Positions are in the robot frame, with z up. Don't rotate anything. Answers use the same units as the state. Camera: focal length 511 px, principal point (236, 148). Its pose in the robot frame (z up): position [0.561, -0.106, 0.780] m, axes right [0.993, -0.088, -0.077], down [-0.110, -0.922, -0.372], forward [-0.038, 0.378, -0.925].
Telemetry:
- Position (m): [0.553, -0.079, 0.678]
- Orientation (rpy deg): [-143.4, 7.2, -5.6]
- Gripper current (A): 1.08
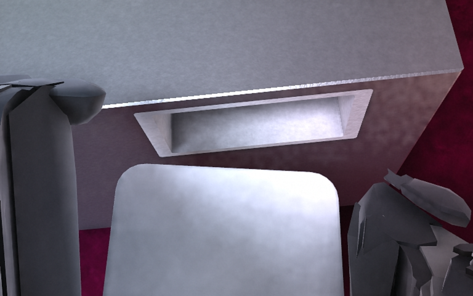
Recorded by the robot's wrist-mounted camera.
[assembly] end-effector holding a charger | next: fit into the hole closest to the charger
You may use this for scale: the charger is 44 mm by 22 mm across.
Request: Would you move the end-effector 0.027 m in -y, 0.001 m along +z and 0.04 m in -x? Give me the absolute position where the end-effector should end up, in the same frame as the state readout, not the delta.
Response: [0.513, -0.106, 0.679]
